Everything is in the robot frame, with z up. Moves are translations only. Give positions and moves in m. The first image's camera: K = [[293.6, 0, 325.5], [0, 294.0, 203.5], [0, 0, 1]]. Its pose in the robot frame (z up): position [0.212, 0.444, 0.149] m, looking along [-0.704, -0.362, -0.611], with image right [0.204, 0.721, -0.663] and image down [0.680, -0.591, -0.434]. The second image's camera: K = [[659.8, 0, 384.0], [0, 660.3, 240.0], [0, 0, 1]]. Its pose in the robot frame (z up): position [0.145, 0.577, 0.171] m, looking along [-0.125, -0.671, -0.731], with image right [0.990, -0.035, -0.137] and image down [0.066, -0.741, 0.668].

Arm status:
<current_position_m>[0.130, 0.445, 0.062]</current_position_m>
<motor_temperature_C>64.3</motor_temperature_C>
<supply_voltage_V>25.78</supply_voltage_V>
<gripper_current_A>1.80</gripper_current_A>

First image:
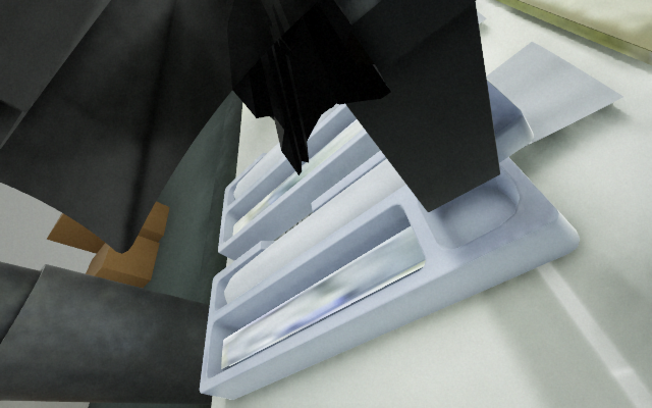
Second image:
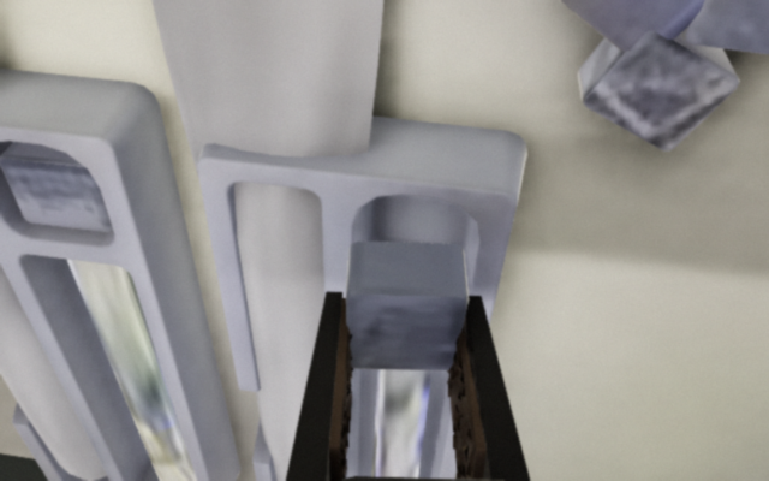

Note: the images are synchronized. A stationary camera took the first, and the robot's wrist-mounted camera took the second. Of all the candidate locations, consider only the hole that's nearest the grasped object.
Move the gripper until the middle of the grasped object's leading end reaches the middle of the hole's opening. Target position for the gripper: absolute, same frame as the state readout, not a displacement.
[0.130, 0.428, 0.034]
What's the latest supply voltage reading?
25.78 V
